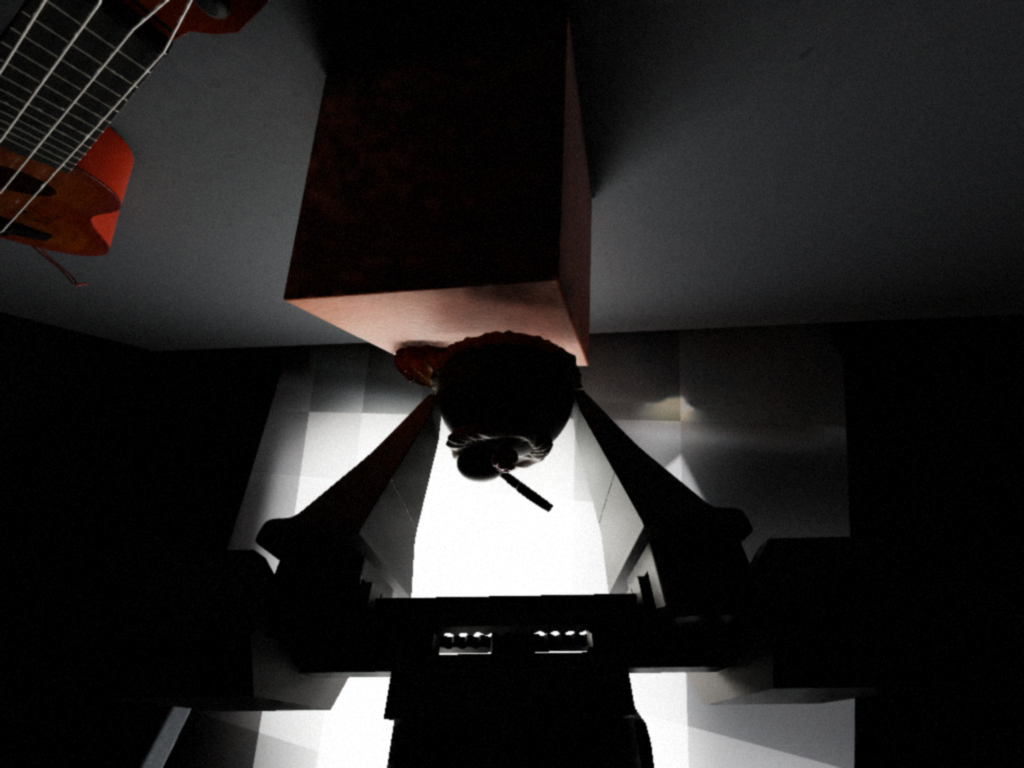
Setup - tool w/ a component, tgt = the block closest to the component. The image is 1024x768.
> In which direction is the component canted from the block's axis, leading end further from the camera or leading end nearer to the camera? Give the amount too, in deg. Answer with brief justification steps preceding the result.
If it were straight, the component would be seen about 78° from end-on
It's seen about 57° from end-on
Its tail end leans 78 - 57 = 21° nearer to the camera, so its leading end points further from the camera
Final answer: further, 21°
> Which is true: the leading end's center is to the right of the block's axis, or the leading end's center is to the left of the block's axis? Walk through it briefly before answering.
Leading end at [507, 377], block at [464, 339]
Gap along the axis ≈ 16.1 mm
Pushed straight on, it lands at [509, 342]
Its miss has a component of 45.1 px to the right
Scale that way ≈ 2.23 px/mm
Offset = 45.1 / 2.23 = 20.2 mm
Final answer: right
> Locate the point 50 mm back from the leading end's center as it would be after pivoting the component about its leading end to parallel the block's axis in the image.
[499, 494]
